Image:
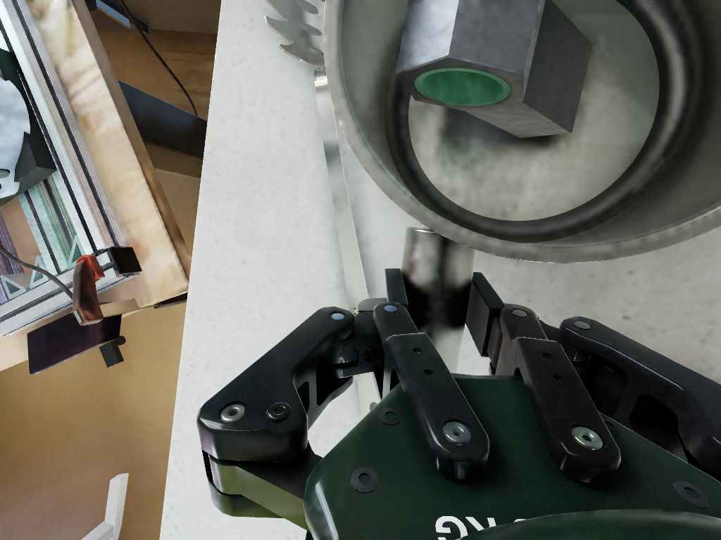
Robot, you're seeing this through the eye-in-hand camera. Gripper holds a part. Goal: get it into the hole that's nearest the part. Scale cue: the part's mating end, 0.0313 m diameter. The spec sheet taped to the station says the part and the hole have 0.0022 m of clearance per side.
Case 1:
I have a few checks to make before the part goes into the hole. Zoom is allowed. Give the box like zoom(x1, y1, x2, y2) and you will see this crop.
zoom(260, 30, 660, 430)
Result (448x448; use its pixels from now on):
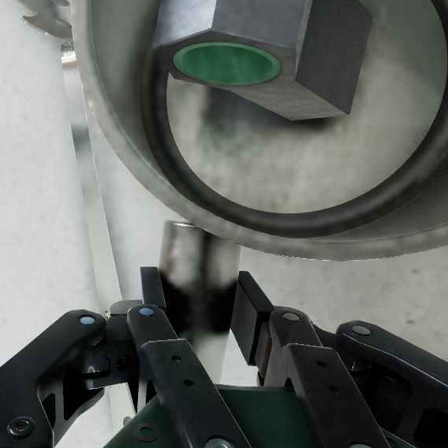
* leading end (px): (204, 222)
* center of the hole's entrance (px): (225, 66)
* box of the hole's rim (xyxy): [179, 45, 273, 82]
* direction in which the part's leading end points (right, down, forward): [0.10, -0.98, -0.18]
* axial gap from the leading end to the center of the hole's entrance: 61.0 mm
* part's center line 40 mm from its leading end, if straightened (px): (184, 321)
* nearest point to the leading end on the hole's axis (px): (194, 221)
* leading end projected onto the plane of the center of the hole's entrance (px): (236, 59)

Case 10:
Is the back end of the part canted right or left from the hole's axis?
right

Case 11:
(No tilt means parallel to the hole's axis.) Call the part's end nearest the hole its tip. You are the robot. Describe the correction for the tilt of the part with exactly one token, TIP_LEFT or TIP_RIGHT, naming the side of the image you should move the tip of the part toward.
TIP_RIGHT

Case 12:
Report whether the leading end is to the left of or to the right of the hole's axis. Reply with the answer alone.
right

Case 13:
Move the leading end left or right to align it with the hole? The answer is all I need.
left

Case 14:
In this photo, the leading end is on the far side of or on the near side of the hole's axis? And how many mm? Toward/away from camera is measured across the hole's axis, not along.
near side, 7.5 mm

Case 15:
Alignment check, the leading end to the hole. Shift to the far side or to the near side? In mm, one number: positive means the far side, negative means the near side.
+7.5

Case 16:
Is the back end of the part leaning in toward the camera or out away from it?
away
